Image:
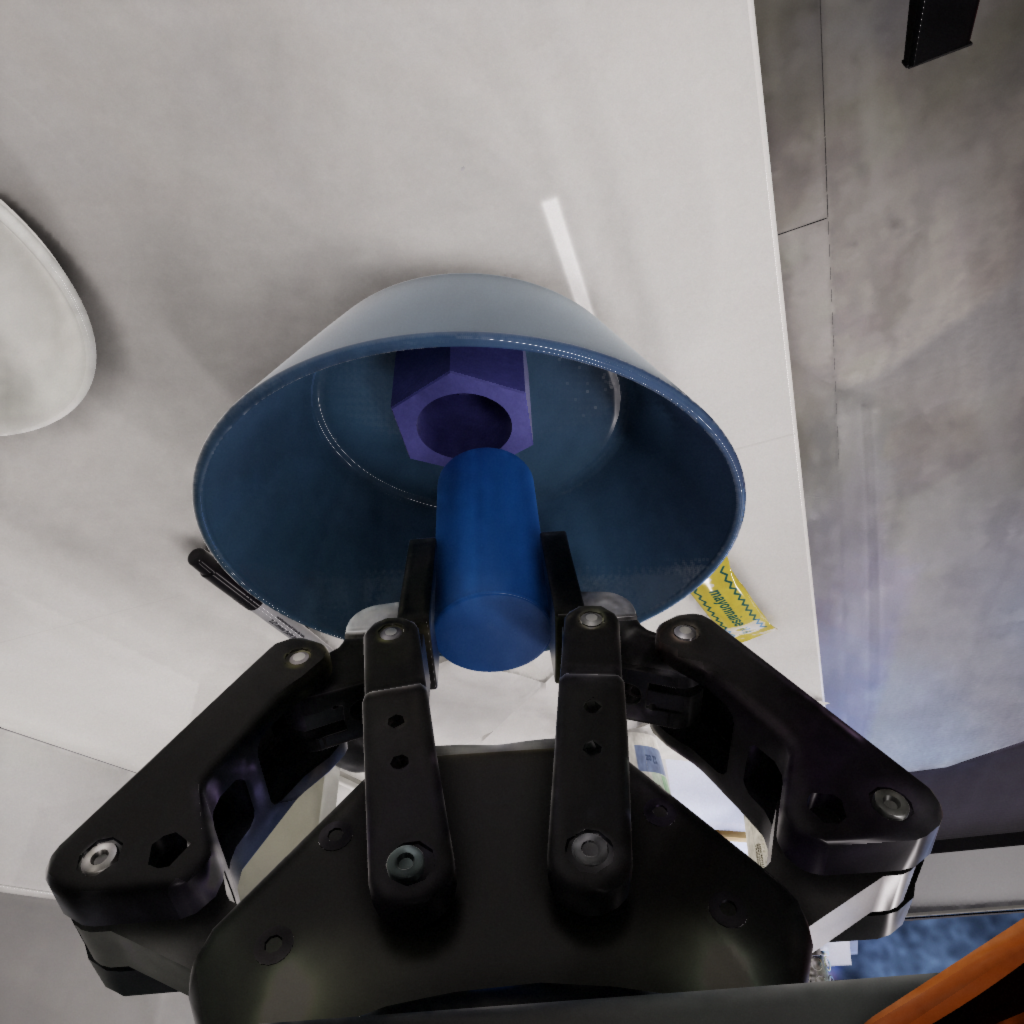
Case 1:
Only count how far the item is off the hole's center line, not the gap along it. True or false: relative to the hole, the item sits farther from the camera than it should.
True
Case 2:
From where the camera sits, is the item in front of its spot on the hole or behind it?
behind
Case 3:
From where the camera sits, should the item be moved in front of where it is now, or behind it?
in front
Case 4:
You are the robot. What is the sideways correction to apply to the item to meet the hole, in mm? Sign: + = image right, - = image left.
-7 mm
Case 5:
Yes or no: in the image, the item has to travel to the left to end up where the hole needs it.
Yes
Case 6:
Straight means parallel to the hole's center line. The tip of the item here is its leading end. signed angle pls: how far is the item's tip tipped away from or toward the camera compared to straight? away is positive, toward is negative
+14°
